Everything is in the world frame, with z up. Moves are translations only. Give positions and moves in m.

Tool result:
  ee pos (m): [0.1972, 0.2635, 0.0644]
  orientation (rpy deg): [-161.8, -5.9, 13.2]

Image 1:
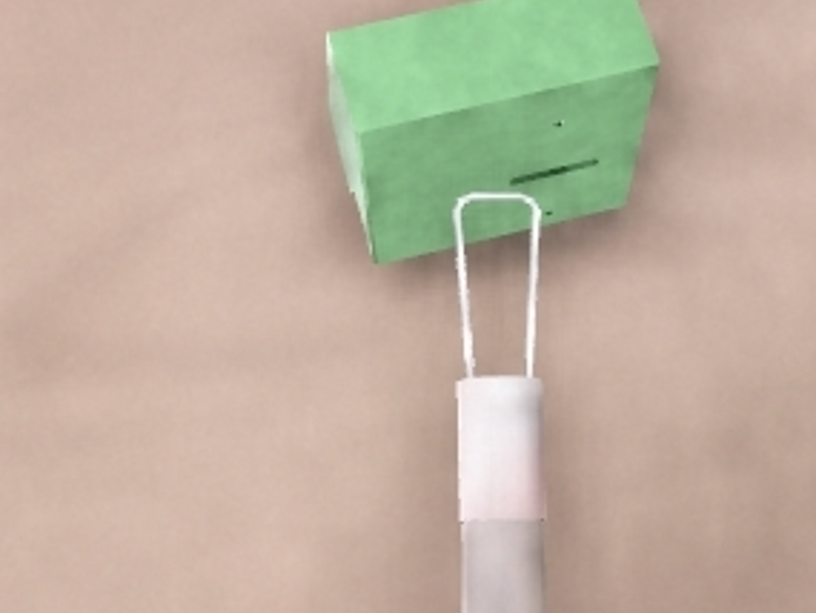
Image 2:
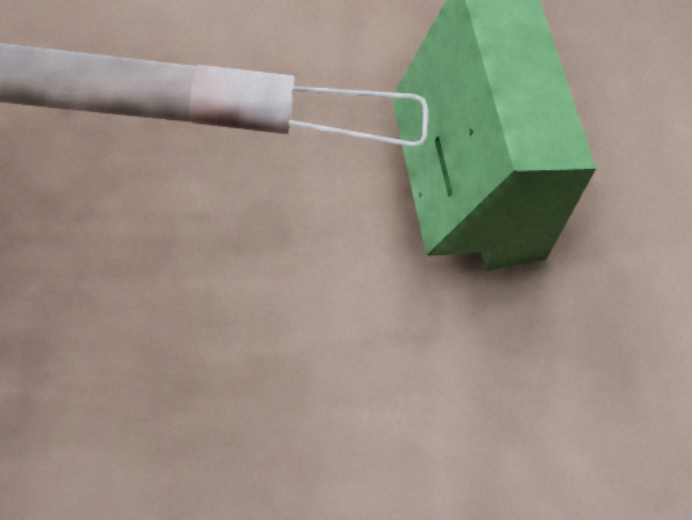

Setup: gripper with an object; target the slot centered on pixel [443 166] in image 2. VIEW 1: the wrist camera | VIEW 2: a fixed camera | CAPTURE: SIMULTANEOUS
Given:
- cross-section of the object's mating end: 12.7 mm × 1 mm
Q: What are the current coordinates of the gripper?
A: [0.1972, 0.2635, 0.0644]
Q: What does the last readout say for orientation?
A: [-161.8, -5.9, 13.2]
